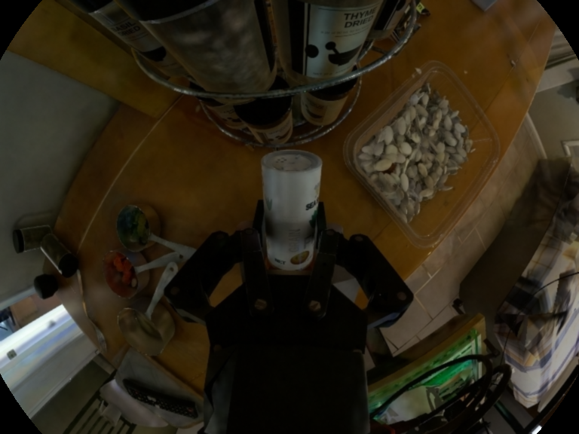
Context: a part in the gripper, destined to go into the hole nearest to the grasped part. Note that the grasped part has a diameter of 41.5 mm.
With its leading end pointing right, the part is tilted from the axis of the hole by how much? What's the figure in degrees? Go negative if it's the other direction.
0

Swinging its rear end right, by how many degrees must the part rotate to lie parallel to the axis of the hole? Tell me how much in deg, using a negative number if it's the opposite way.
0

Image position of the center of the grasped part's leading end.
[290, 255]

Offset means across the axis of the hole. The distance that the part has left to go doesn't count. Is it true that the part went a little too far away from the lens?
Yes

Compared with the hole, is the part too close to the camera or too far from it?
Too far

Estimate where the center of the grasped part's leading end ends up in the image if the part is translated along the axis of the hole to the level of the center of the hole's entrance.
[290, 256]

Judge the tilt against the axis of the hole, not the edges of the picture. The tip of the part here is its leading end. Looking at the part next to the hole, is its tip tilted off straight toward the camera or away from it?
Its tip is tilted off away from the camera.

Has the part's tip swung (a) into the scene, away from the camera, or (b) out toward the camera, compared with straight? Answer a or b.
a

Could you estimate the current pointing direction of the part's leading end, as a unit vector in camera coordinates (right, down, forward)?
[-0.01, 0.81, 0.59]

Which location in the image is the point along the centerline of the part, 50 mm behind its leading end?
[290, 209]

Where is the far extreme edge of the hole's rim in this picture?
[290, 244]
